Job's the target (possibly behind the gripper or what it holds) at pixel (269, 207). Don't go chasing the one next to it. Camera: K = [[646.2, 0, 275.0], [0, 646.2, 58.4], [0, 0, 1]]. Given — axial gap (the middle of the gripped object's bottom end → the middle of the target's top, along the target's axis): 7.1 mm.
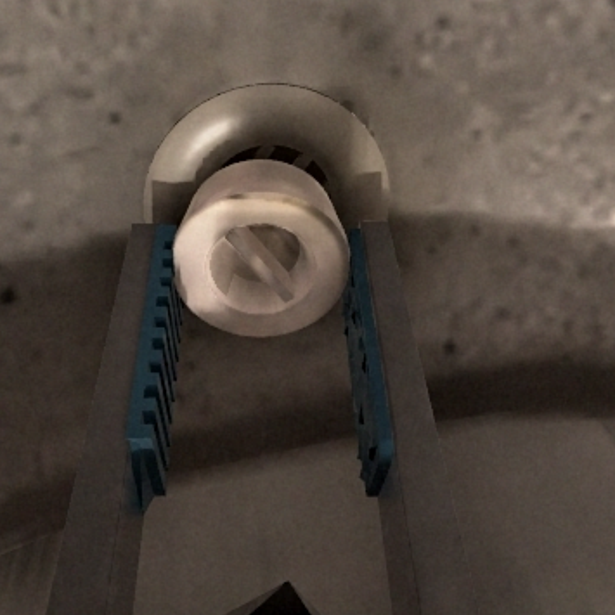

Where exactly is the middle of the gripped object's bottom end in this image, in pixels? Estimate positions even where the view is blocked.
(261, 220)
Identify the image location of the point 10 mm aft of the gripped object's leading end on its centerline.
(260, 249)
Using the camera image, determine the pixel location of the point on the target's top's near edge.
(249, 96)
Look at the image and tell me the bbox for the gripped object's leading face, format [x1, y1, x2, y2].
[187, 156, 333, 279]
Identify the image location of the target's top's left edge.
(153, 230)
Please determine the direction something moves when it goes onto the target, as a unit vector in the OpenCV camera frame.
[-0.09, -0.20, 0.97]
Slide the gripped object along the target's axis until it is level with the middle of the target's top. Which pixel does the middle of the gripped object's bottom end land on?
(258, 206)
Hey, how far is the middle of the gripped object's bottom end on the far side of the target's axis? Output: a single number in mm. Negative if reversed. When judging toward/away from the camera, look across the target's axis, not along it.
-0.8
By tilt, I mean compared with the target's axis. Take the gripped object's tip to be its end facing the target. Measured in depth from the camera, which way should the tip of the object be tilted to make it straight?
Away from the camera
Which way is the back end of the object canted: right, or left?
It's canted left.
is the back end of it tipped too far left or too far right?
left
